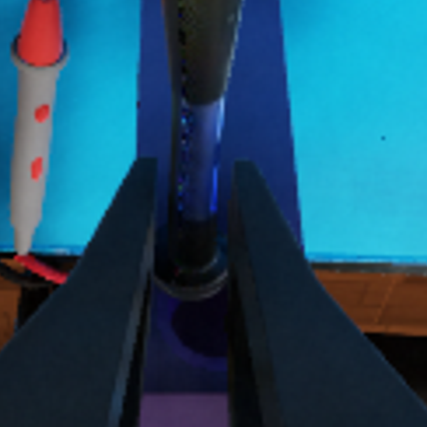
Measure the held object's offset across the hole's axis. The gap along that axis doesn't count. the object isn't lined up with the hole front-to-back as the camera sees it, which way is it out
back, away from the camera
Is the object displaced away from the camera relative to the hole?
Yes
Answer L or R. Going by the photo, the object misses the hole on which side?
L
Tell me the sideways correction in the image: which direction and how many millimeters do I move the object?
Right, 5.0 mm
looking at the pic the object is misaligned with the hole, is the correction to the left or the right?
to the right
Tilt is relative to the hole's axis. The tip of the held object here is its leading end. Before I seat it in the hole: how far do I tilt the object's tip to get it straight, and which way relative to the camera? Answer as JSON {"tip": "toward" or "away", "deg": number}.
{"tip": "away", "deg": 11}
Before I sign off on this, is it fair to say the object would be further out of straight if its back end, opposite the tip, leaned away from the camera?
Yes
